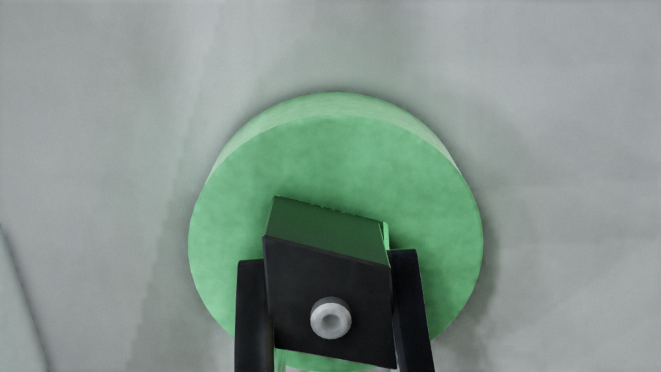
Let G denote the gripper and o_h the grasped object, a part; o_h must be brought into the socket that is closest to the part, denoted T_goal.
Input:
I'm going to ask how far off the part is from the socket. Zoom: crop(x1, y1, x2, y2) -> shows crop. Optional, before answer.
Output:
crop(150, 92, 430, 372)
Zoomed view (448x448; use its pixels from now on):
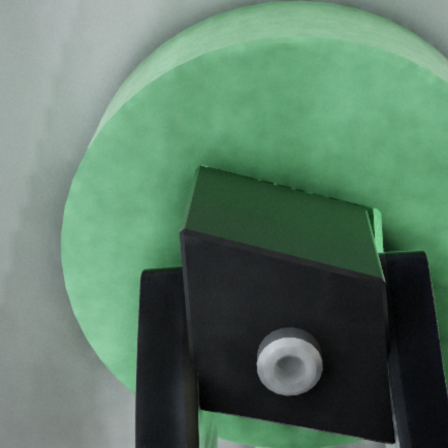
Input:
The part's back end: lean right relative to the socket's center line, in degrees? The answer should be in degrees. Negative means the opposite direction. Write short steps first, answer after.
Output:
Leading end at (290, 259)
20 mm back along its center line: (292, 324)
If it were straight, that would be at (292, 338)
The difference has a component of 0.7 px right
At about 7.8 px/mm, that's 0.7 / 7.8 = 0.1 mm
Its back end leans asin(0.1 / 20) = 0° that way
Answer: 0
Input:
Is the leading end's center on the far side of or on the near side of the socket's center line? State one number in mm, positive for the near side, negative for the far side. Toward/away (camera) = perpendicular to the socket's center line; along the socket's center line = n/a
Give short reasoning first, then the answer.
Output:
Leading end at (290, 259), socket at (297, 265)
Gap along the axis ≈ 2.6 mm
Pushed straight in, it lands at (289, 251)
Its miss has a component of 14.9 px to the near side
Scale that way ≈ 5.75 px/mm
Offset = 14.9 / 5.75 = 2.6 mm
Answer: +2.6
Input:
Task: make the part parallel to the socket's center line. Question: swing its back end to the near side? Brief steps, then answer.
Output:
If it were straight, the part would be seen about 30° from end-on
It's seen about 24° from end-on
Its back end leans 30 - 24 = 6° to the near side, so its leading end points to the far side
Answer: no
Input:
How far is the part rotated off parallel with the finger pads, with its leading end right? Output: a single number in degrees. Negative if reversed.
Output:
0
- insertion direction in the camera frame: [-0.01, -0.40, 0.92]
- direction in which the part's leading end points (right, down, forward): [-0.01, -0.30, 0.95]
